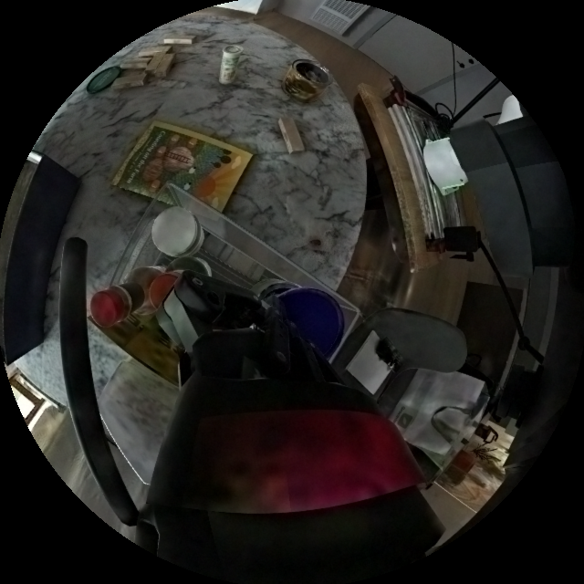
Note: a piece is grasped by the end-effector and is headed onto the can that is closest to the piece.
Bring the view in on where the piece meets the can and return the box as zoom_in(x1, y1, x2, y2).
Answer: zoom_in(170, 210, 360, 400)
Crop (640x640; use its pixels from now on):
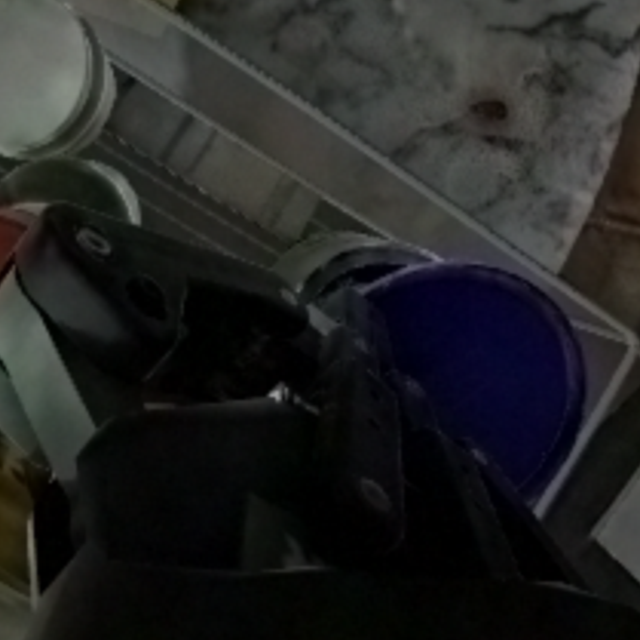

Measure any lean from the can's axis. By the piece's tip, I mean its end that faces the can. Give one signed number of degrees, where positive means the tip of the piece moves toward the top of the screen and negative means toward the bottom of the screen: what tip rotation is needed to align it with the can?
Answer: -6

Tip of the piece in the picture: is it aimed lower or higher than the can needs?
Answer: higher

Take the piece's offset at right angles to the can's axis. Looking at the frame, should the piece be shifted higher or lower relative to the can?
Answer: Lower

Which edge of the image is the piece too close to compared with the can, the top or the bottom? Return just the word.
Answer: top

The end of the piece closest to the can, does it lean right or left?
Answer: It leans right.

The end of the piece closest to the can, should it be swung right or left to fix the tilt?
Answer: It should be swung left.
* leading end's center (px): [439, 405]
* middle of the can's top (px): [383, 354]
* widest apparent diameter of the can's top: 222 px
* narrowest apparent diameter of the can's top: 203 px
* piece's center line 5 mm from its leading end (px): [444, 412]
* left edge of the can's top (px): [272, 364]
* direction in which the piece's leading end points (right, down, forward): [-0.24, -0.25, 0.94]
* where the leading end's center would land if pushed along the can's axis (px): [364, 347]
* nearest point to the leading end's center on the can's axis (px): [463, 412]
